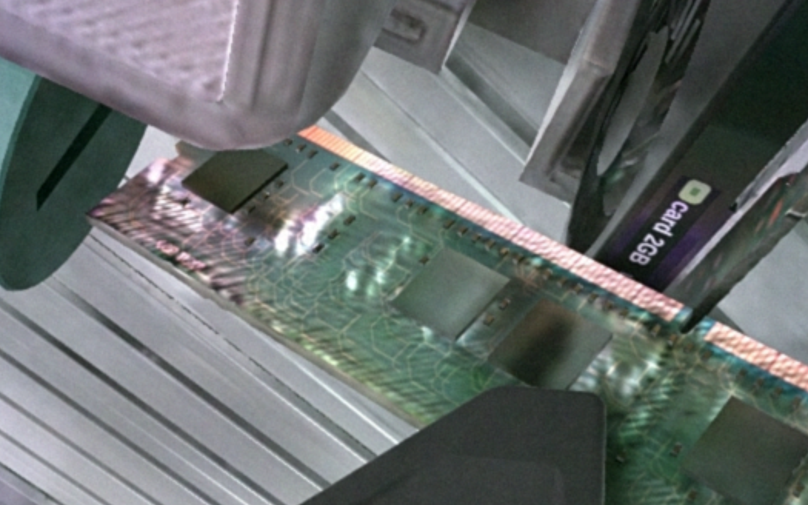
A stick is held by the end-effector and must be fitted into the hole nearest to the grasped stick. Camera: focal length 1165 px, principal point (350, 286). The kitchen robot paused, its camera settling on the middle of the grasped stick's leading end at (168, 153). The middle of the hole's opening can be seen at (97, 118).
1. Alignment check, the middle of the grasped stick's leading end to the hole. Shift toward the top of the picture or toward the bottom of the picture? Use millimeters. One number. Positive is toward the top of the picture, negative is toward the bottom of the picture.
0.3
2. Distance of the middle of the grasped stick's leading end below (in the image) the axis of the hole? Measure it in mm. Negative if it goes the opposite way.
0.3
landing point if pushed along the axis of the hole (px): (96, 120)
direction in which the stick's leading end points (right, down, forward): [-0.76, -0.44, 0.48]
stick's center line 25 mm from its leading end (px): (302, 228)
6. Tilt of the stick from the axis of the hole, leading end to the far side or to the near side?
far side
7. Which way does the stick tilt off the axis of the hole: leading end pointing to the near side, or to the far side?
far side
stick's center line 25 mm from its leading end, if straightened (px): (332, 228)
